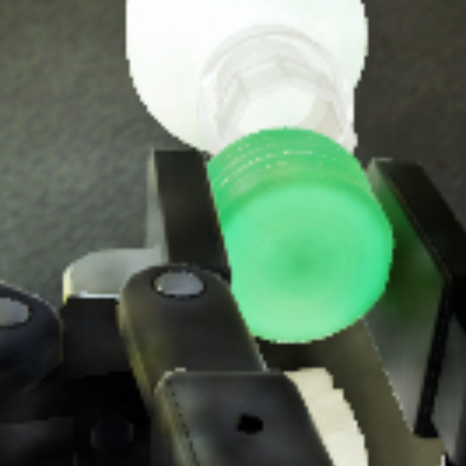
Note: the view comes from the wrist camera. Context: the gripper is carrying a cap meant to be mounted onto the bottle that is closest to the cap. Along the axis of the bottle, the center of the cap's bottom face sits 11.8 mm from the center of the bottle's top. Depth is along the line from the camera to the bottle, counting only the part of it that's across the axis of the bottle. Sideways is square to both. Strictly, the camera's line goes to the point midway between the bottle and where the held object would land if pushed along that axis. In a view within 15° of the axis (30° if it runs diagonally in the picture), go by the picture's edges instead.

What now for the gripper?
Swing the cap's rear end 5° closer to the camera, pivoting on its leading end. Move the cap 4.9 mm right and 4.0 mm closer to the camera. Then push it straight on.
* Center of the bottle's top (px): (289, 142)
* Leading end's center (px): (277, 204)
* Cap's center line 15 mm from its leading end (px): (295, 253)
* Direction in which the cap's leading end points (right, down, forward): [0.00, -0.41, 0.91]
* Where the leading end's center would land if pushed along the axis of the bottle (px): (267, 177)
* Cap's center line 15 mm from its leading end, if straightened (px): (291, 245)
